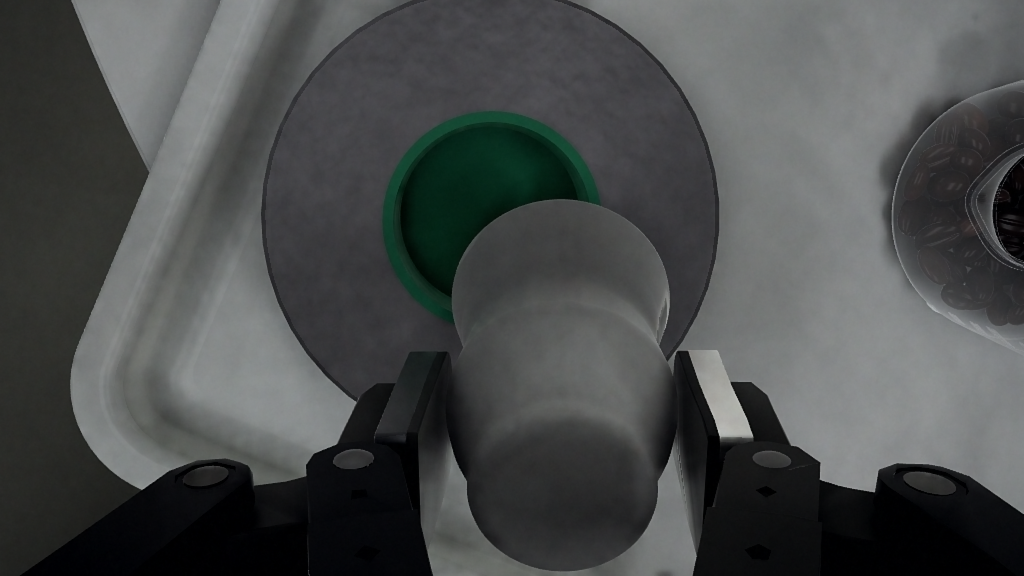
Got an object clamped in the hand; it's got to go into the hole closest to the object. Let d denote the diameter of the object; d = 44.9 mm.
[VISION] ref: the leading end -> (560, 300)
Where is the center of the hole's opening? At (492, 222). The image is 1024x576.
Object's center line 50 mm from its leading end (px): (561, 430)
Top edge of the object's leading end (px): (561, 198)
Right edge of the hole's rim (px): (591, 222)
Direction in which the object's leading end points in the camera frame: [0.04, -0.41, 0.91]
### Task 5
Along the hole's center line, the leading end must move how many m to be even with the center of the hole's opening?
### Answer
Unclear from nearly end-on: about 0.010 to 0.034 m. A look from the side would help.
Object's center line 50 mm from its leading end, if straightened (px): (589, 341)
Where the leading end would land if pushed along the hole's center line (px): (549, 286)
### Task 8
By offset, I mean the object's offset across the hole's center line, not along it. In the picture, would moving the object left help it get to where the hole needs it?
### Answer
Yes
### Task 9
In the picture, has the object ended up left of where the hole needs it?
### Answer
No
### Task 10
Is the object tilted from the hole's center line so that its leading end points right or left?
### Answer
Right
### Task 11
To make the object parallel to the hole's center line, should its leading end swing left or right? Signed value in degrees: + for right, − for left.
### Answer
-5
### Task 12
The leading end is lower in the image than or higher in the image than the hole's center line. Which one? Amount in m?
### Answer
Lower, 0.015 m
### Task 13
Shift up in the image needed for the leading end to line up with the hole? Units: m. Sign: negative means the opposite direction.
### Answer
0.015
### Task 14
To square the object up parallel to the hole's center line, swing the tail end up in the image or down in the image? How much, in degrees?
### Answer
Up, 17°
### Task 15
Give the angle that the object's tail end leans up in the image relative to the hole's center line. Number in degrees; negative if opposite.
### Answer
-17
